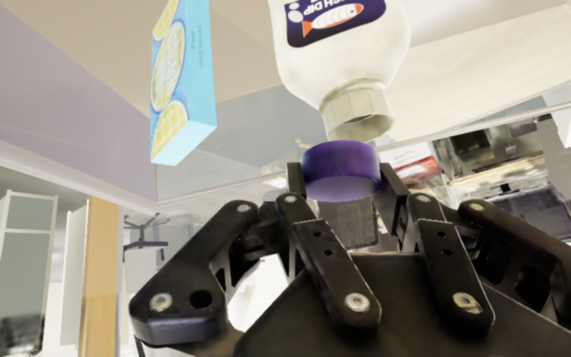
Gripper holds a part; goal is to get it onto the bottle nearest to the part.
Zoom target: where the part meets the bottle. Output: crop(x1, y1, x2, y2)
crop(210, 40, 440, 270)
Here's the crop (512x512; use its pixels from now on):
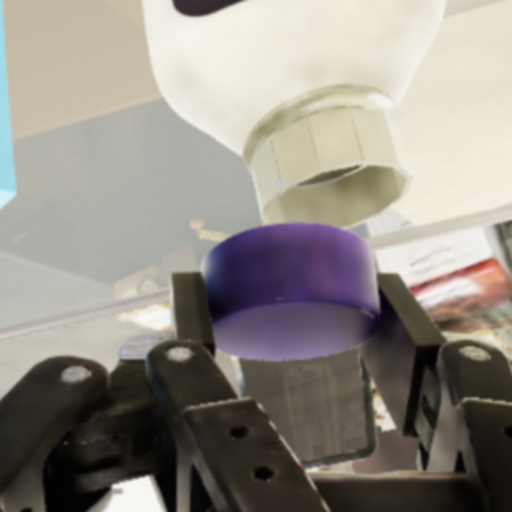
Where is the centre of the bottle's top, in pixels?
(335, 202)
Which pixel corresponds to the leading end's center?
(284, 263)
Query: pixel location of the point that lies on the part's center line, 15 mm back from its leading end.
(288, 323)
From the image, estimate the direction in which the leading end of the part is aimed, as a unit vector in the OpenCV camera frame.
[-0.01, -0.93, 0.37]
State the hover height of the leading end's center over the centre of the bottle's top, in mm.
13 mm
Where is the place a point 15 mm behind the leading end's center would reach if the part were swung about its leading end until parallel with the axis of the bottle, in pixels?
(297, 323)
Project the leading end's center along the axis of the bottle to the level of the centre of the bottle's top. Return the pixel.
(273, 215)
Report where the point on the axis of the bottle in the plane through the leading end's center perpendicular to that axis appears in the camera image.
(348, 251)
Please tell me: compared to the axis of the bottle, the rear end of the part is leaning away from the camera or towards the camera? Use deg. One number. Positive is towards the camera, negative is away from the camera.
4.2
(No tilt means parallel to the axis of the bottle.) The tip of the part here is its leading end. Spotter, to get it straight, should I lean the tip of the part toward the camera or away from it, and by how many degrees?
Toward the camera, 4.2°
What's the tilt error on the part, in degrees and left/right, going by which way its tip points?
7.1° right
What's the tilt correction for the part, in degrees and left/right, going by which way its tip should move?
7.1° left
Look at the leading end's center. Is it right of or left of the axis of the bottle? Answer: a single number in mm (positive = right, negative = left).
-15
